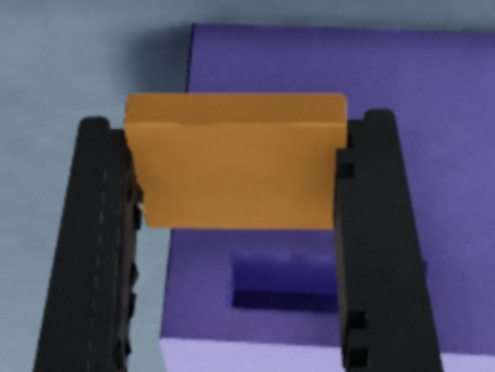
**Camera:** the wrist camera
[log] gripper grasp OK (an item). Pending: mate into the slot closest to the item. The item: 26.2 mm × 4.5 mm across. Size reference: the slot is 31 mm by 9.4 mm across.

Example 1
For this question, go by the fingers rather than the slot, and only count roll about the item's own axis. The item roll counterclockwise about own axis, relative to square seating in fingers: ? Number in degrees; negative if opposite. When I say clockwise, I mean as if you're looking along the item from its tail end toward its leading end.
-2
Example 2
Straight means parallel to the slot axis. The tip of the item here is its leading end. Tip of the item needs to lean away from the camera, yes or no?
Yes
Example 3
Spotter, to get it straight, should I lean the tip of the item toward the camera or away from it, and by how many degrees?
Away from the camera, 2°
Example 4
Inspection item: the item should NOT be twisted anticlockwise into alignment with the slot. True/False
True
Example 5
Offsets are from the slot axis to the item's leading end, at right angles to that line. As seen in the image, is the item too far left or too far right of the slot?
Too far left
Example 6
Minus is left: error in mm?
-12 mm
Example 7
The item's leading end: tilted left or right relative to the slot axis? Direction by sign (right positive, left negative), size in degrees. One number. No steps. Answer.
1
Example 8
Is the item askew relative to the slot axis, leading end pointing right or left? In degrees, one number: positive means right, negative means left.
1
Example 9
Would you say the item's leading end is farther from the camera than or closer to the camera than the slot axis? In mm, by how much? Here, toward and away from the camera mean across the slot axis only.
1 mm closer
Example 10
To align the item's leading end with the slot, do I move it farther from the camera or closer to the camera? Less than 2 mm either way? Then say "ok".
ok
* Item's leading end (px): (243, 214)
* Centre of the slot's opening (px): (327, 283)
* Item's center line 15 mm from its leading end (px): (238, 157)
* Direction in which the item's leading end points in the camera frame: [0.06, 0.64, 0.77]
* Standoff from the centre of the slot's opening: 26 mm
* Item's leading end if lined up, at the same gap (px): (333, 207)
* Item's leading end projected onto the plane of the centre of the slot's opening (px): (247, 290)
